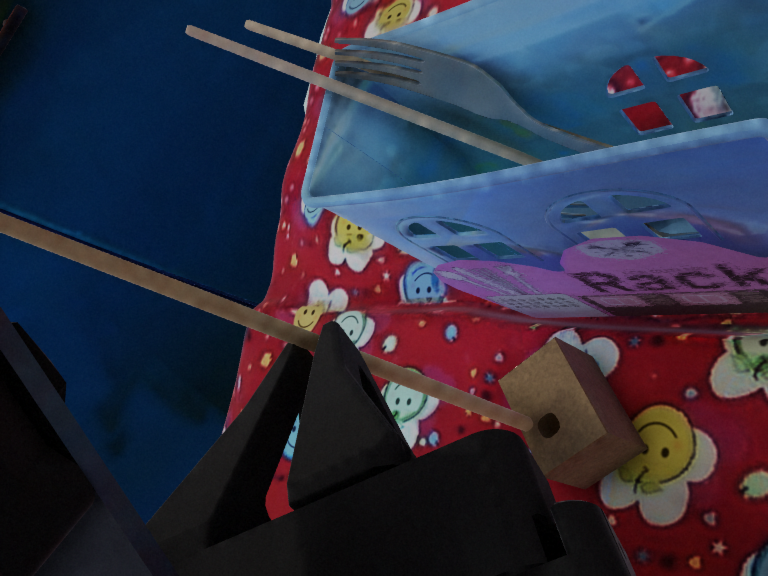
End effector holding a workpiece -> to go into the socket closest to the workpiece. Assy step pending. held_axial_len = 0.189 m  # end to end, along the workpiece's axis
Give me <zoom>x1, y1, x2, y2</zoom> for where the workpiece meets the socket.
<zoom>460, 360, 590, 490</zoom>
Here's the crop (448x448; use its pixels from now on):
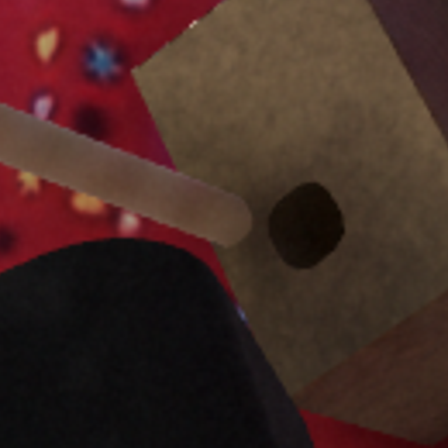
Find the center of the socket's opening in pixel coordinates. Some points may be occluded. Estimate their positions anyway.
(305, 225)
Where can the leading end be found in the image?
(234, 222)
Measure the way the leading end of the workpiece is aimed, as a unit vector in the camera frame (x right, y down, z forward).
[0.68, 0.34, 0.65]
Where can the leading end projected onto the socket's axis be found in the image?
(294, 221)
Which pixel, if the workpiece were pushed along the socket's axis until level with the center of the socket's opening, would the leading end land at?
(245, 226)
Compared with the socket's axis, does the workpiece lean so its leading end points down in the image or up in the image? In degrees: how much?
Down, 0.6°
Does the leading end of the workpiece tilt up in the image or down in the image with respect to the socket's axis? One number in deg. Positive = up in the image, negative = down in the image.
-0.6
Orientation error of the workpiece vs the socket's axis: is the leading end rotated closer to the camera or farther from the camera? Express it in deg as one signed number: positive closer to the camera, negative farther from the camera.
-0.4
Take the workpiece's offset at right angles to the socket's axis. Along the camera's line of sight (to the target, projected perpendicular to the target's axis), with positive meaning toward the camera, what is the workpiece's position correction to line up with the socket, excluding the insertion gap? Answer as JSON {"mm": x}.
{"mm": 6.7}
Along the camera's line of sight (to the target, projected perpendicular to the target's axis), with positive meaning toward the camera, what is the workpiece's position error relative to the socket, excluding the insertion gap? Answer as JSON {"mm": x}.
{"mm": -6.7}
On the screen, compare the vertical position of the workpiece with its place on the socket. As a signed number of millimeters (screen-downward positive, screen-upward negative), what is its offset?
+2.1 mm
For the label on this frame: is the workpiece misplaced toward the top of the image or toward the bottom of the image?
Bottom
